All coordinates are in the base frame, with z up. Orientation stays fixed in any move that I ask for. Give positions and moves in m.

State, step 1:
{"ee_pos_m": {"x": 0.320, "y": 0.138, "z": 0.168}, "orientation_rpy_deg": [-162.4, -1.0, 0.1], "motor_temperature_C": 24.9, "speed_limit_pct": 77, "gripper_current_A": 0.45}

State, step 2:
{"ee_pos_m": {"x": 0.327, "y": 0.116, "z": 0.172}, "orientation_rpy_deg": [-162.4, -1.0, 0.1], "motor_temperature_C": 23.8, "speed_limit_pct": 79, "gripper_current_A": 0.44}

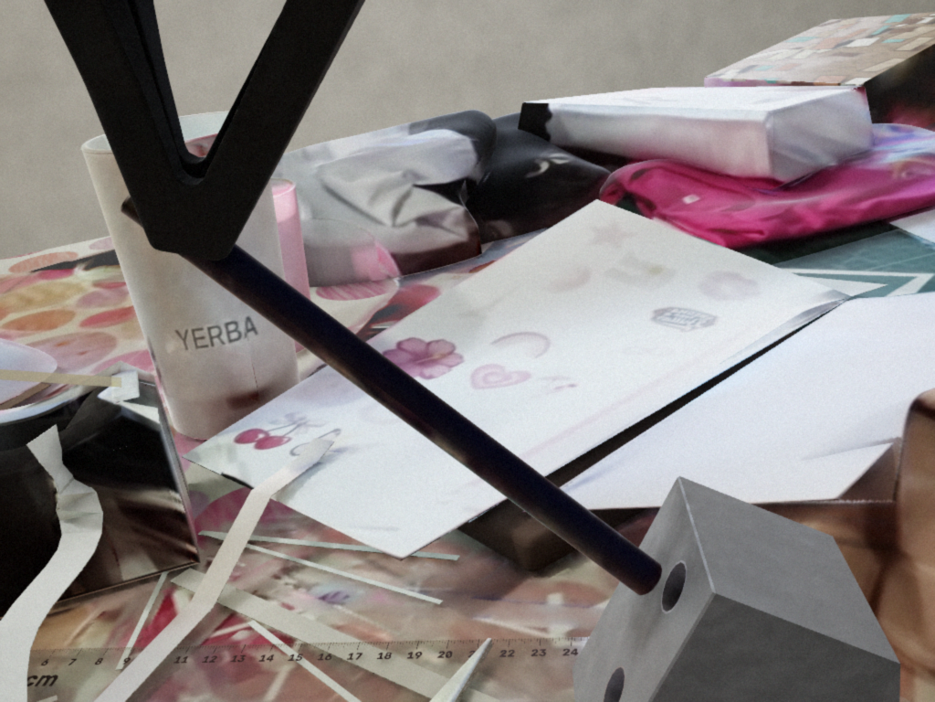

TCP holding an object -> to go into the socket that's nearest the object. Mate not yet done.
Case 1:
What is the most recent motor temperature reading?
23.8 C
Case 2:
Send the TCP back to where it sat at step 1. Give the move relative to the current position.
{"x": -0.007, "y": 0.022, "z": -0.004}
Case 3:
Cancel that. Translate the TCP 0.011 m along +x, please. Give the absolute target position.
{"x": 0.338, "y": 0.116, "z": 0.172}
